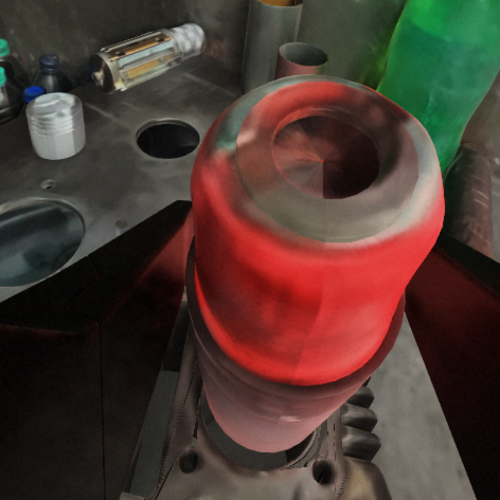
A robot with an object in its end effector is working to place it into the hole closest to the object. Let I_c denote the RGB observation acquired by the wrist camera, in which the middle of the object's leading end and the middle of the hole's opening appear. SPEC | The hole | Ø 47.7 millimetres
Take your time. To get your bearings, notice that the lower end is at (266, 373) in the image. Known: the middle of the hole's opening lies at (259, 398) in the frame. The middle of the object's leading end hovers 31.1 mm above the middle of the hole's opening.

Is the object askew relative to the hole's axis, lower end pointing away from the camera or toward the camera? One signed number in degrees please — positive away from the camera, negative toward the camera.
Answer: 14
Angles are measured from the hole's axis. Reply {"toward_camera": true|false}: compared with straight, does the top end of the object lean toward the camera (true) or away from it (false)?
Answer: {"toward_camera": true}
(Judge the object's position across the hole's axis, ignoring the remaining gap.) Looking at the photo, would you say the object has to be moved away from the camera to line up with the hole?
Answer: Yes
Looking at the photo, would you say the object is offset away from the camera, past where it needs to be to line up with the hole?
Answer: No
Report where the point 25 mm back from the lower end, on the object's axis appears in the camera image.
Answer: (271, 355)
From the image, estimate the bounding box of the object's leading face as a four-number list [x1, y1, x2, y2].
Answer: [204, 307, 329, 452]
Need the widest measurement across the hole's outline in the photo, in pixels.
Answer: 130
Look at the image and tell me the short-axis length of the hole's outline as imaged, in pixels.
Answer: 113
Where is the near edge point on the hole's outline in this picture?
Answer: (240, 465)
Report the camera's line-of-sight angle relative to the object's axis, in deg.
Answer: 12
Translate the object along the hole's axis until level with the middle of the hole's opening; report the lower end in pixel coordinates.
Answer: (255, 410)
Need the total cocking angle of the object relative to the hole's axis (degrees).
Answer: 14
